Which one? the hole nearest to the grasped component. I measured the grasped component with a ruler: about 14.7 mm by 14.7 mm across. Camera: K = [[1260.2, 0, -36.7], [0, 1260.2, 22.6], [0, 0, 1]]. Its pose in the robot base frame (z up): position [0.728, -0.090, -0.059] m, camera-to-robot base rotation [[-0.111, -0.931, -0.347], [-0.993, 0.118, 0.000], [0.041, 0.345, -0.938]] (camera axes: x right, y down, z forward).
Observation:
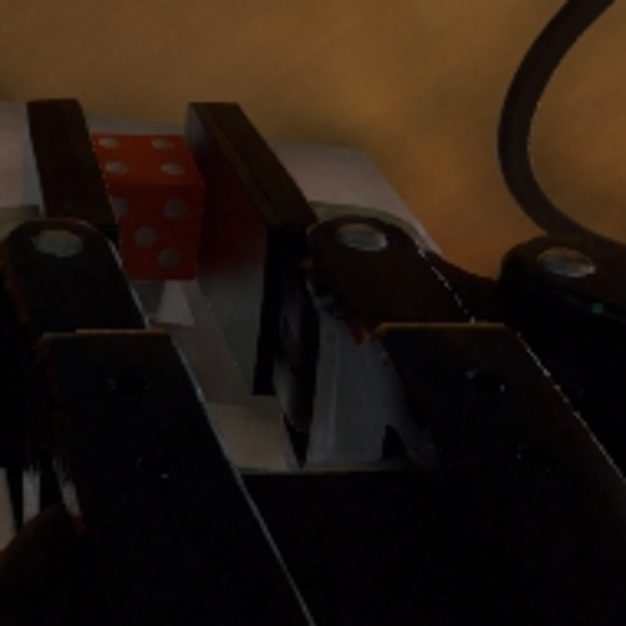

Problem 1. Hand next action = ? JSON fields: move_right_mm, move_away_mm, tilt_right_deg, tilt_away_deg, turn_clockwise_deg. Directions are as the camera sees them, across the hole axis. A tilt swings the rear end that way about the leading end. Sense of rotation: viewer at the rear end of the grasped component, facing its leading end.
{"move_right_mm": 0.2, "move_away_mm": -1.7, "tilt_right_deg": 7, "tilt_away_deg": 3, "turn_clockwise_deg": -1}

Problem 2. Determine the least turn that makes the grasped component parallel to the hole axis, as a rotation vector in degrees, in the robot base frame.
[0, 0, -7]

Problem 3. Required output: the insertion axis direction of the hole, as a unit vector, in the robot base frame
[-0.96, 0.27, 0.00]

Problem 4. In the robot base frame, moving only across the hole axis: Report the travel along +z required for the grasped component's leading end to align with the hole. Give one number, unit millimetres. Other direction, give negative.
+2

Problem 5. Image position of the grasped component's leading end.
[131, 253]

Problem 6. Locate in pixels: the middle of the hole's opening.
[124, 284]

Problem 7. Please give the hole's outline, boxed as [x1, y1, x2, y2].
[59, 246, 195, 326]

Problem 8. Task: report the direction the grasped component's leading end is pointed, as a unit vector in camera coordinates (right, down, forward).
[-0.04, 0.94, 0.35]

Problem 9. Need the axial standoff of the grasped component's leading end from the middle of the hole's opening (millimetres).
4 mm

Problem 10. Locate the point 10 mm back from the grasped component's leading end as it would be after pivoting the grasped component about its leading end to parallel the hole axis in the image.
[147, 188]

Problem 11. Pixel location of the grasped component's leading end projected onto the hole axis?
[131, 259]

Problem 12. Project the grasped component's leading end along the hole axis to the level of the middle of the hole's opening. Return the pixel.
[125, 278]
